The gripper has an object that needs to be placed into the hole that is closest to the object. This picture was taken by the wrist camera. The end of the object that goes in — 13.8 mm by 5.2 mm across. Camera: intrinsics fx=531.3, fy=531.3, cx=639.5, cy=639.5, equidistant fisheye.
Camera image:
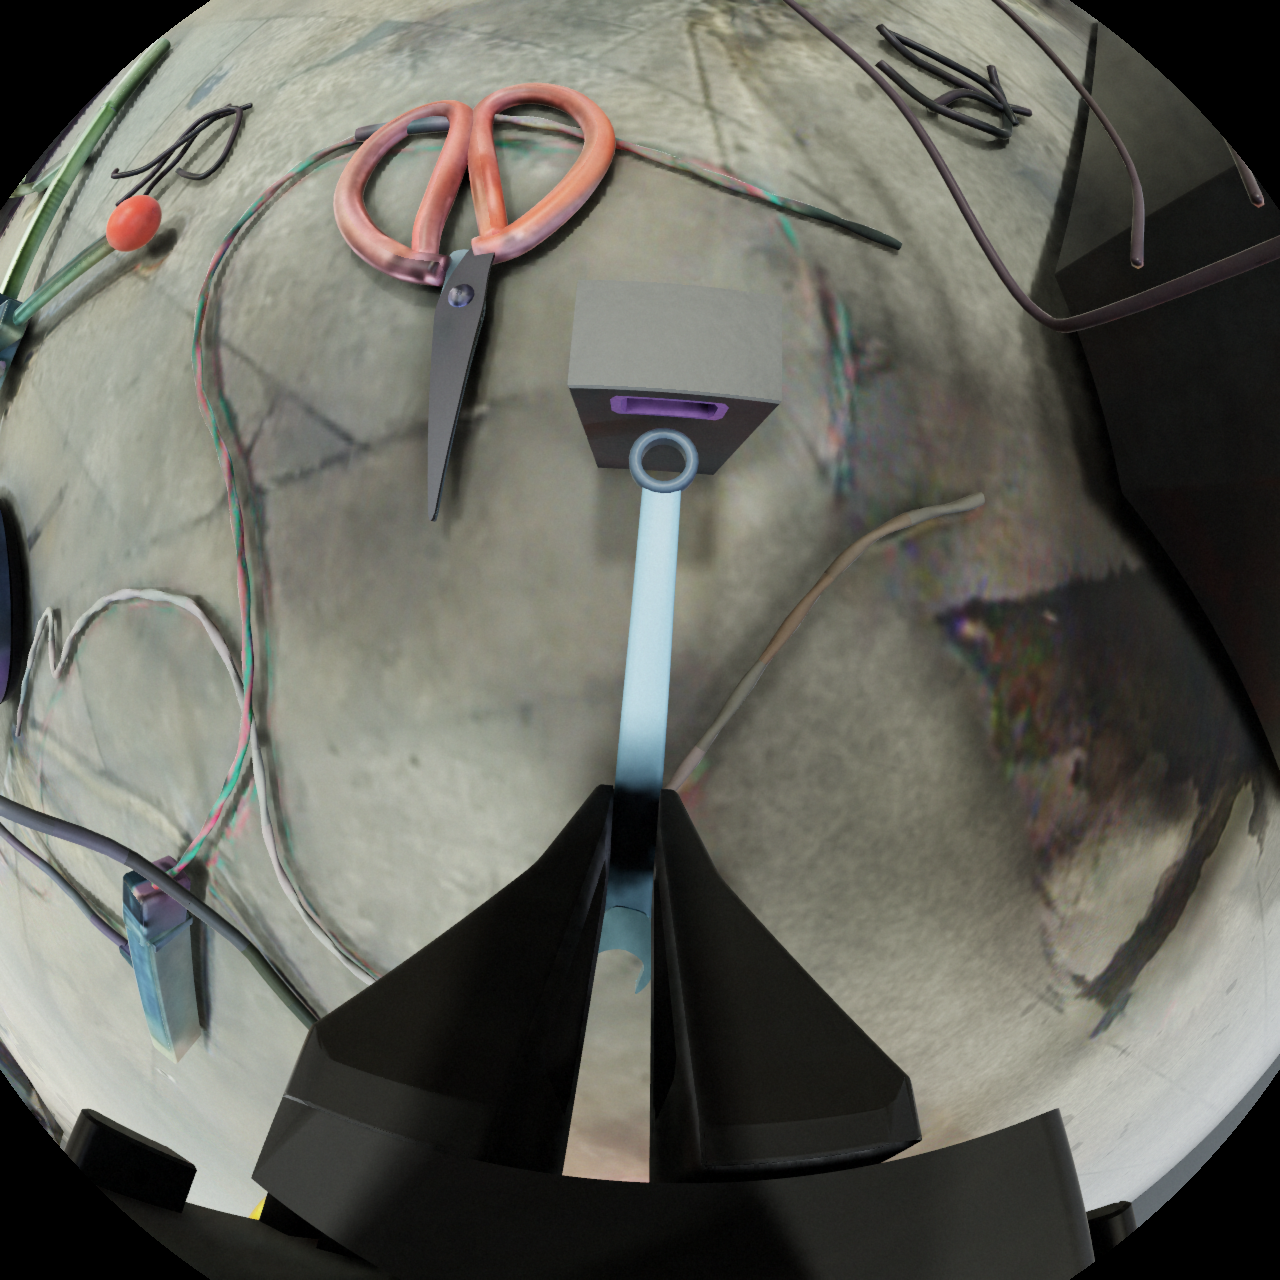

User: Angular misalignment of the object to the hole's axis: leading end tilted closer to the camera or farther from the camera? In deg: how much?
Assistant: 6° farther
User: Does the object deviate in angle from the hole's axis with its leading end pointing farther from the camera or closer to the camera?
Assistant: farther
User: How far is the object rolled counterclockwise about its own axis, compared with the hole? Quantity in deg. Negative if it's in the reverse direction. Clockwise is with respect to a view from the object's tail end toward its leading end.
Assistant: +3
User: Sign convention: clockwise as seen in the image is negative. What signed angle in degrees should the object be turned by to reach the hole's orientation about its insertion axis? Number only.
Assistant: -3
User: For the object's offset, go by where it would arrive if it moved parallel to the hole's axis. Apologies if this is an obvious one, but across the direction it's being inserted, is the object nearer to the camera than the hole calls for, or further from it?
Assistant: further
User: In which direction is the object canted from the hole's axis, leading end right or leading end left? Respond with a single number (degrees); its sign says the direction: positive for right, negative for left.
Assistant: +1
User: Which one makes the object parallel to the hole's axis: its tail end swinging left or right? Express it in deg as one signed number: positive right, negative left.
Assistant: +1
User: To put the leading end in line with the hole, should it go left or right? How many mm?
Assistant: 0.3 mm right
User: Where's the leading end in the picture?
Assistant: (666, 430)
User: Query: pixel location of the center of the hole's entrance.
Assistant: (668, 408)
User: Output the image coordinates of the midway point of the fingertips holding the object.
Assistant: (635, 808)
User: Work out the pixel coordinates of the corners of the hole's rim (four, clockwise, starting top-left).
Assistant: (620, 397), (719, 404), (712, 418), (621, 412)
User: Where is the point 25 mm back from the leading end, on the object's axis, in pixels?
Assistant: (656, 550)
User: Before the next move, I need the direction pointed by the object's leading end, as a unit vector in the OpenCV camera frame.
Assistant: [0.08, -1.00, -0.04]
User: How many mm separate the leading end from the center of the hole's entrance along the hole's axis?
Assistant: 3.2 mm
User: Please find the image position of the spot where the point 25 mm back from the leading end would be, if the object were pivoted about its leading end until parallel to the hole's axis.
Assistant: (659, 551)
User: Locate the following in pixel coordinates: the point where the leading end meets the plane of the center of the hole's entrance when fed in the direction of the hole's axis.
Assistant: (666, 415)
